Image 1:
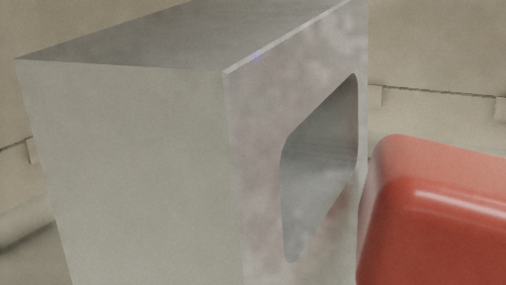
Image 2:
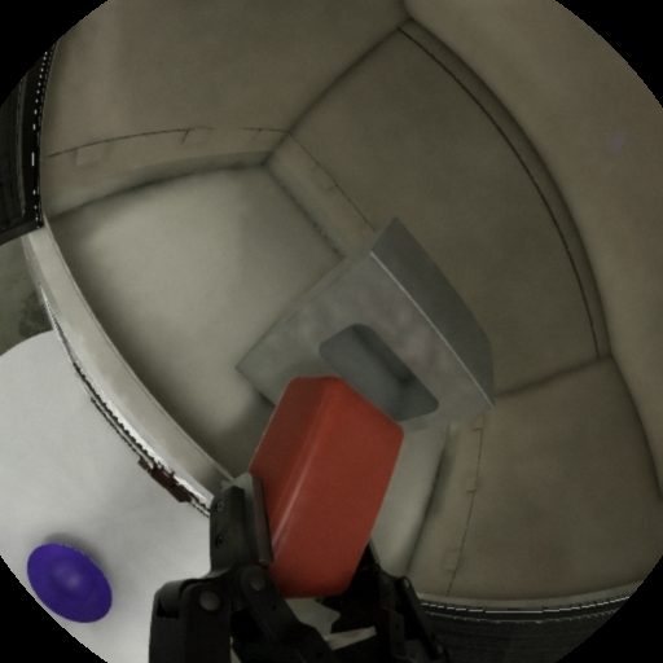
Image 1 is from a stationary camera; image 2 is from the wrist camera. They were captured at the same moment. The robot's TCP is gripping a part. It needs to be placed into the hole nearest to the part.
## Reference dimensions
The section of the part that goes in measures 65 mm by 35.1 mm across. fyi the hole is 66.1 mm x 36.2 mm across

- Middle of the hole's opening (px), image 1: (326, 158)
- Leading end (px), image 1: (365, 203)
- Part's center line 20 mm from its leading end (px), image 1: (435, 220)
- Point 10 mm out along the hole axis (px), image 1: (360, 162)
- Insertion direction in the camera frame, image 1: [-0.89, -0.11, 0.43]
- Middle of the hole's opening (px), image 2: (380, 380)
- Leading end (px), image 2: (354, 401)
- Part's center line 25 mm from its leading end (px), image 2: (336, 448)
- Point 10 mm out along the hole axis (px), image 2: (374, 394)
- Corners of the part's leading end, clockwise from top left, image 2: (296, 372), (338, 371), (404, 424), (363, 420)
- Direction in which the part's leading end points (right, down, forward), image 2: [0.35, -0.80, 0.49]
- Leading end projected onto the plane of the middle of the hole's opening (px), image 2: (361, 384)
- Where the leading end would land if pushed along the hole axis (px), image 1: (325, 196)
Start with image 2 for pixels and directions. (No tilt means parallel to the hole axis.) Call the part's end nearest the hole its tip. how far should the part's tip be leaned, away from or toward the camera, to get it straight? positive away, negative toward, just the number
+17.9°
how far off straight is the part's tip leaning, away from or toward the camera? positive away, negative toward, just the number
-17.9°
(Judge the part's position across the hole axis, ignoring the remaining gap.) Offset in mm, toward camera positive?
-8.5 mm
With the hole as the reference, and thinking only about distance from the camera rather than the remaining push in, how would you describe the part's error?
Further from the camera than the target
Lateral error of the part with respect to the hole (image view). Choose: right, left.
Left
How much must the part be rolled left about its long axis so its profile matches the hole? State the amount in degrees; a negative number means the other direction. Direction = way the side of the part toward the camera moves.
+13.3
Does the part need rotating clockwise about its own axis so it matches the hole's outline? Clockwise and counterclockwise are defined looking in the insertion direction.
No
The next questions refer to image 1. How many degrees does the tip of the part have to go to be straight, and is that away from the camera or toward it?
17.2°, away from the camera
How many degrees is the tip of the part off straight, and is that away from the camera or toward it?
17.2°, toward the camera
